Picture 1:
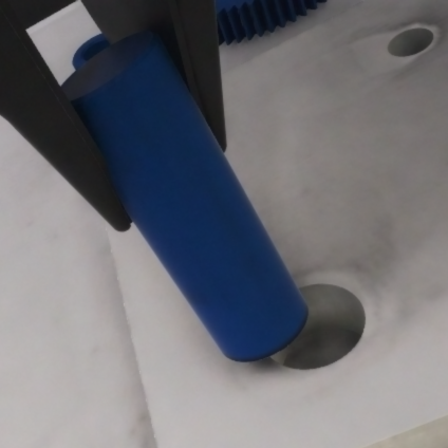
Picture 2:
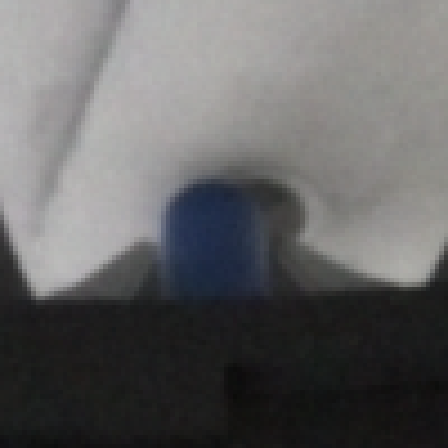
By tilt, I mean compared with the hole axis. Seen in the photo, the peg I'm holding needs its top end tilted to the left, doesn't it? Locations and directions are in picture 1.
No
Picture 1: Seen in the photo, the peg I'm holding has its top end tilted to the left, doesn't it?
Yes
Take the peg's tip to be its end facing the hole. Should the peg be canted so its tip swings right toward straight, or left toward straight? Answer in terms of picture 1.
Left
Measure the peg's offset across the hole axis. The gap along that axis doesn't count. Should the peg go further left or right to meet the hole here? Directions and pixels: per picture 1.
right
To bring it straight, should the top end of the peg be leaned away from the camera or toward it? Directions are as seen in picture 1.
Lean it 13 degrees toward the camera.
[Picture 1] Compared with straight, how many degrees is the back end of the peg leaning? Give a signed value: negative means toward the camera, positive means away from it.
+13°
